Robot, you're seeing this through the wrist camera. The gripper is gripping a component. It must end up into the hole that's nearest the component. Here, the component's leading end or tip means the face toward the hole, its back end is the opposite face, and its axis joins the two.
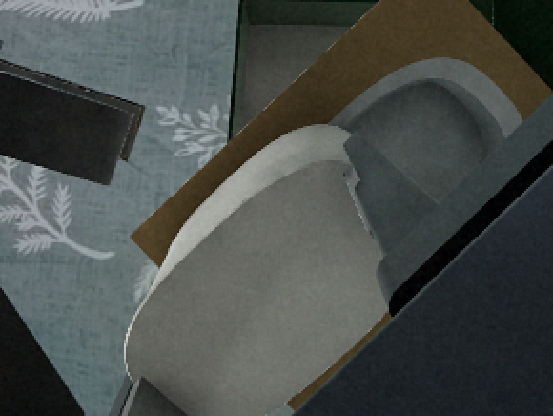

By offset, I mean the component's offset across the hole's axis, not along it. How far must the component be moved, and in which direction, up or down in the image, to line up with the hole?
9.1 mm up

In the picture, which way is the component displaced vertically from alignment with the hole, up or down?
Down

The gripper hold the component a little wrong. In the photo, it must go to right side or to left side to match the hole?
Right side

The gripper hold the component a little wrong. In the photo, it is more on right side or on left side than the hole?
Left side

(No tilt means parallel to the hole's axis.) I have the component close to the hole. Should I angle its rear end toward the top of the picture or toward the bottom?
Top

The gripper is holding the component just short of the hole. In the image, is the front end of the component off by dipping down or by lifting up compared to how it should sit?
up

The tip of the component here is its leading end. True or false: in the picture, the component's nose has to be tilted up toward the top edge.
False
